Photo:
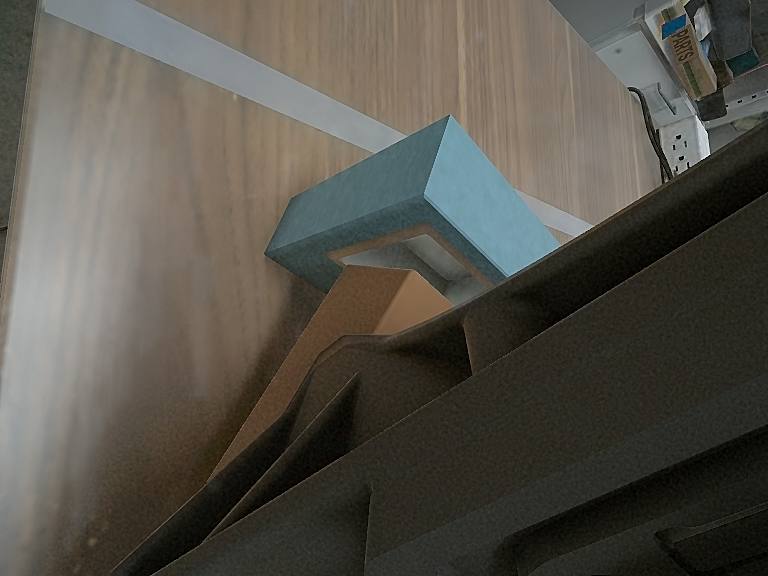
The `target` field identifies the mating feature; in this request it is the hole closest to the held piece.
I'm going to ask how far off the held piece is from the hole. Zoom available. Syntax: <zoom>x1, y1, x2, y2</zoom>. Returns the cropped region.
<zoom>250, 30, 670, 450</zoom>
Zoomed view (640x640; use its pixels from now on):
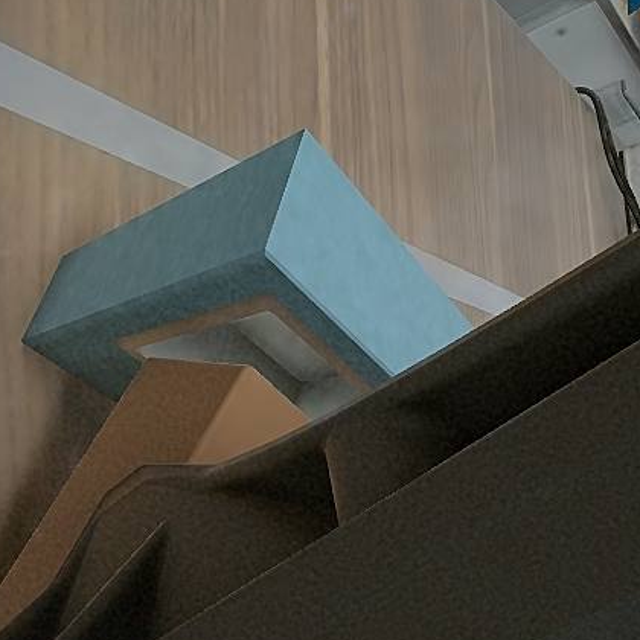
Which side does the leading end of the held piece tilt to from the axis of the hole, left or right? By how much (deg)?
right, 13.0°
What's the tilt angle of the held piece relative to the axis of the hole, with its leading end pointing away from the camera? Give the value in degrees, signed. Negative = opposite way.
-8.3
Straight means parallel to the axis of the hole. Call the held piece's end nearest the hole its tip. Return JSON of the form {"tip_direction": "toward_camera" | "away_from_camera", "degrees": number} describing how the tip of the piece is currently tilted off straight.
{"tip_direction": "toward_camera", "degrees": 8.3}
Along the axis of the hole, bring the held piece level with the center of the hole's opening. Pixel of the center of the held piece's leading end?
[281, 387]
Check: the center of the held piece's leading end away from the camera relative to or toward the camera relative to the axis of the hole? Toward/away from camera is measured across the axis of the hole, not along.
toward
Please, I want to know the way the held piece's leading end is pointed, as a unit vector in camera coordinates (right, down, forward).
[0.50, -0.83, 0.24]
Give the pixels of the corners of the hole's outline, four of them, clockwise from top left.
[133, 348], [269, 310], [420, 445], [280, 454]
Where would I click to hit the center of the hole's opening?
[276, 396]
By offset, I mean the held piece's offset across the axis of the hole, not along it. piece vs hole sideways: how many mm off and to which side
1 mm, right
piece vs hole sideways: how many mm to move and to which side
1 mm, left
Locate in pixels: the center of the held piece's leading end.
[271, 424]
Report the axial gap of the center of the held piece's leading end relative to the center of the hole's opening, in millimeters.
10 mm
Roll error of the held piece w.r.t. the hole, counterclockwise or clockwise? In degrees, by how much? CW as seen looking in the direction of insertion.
counterclockwise, 1.8°
